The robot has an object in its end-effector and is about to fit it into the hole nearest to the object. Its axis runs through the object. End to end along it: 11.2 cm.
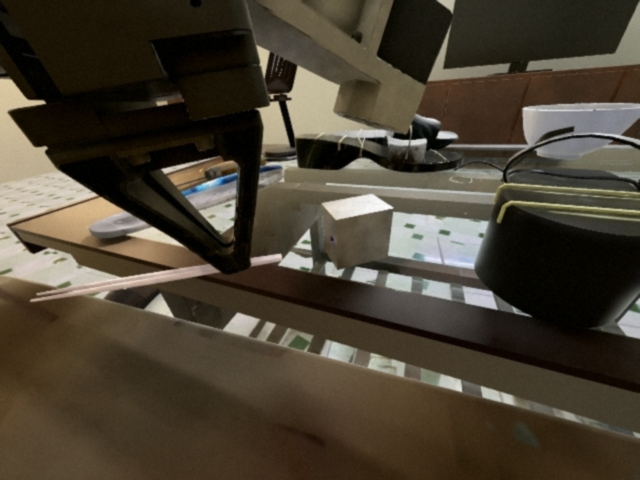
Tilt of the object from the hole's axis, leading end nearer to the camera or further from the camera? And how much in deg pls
Further, 3°

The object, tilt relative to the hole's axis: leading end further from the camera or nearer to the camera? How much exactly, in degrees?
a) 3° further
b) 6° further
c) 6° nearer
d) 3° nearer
a

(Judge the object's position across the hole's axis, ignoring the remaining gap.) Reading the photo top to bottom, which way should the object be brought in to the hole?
Toward the top

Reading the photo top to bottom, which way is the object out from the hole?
Toward the bottom

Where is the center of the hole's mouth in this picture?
(332, 240)

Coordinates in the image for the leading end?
(281, 257)

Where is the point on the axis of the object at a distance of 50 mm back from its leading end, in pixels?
(187, 272)

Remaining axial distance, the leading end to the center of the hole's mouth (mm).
32.1 mm

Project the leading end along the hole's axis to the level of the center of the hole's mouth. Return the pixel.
(332, 245)
